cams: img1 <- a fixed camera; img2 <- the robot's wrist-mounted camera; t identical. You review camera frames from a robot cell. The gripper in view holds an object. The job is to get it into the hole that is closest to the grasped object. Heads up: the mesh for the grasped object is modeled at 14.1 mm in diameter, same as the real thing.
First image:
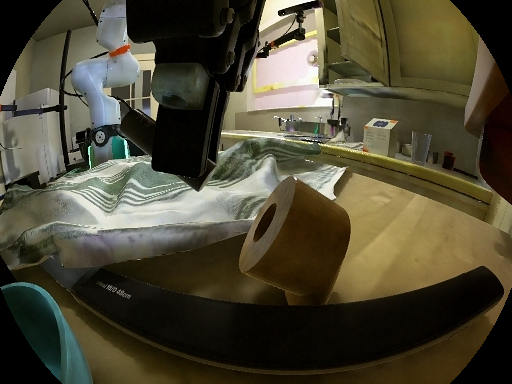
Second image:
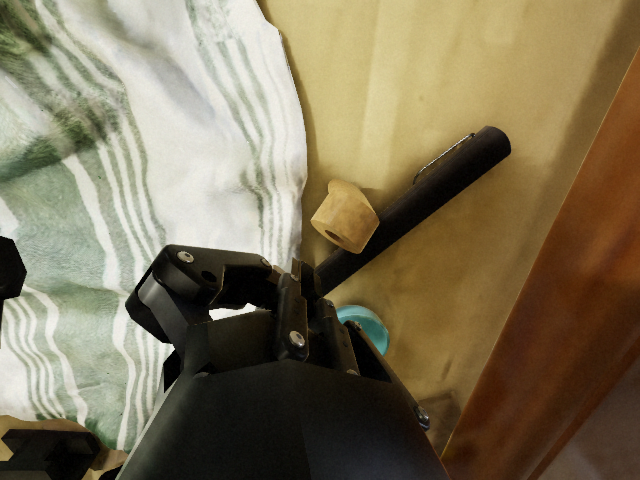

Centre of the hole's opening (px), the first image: (264, 222)
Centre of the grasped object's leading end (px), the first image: (209, 179)
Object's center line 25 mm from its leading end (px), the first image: (164, 147)
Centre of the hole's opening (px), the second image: (334, 237)
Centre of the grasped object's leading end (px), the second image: (307, 264)
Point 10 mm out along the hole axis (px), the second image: (327, 248)
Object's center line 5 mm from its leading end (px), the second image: (303, 270)
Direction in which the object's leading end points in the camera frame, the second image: [0.54, -0.80, 0.27]
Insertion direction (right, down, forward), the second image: [0.55, -0.82, 0.17]
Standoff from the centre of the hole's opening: 28.3 mm
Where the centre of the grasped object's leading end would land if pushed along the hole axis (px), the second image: (328, 231)
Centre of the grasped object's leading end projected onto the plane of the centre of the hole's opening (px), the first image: (266, 212)
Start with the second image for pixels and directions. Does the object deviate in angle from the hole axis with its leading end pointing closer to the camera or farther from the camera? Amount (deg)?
6° farther
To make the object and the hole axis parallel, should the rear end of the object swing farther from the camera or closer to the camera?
Farther
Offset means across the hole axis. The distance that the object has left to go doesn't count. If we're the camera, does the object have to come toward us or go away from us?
away from us
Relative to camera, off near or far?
Near
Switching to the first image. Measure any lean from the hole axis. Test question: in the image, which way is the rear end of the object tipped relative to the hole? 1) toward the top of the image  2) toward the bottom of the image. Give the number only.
1
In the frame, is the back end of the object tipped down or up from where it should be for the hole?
up
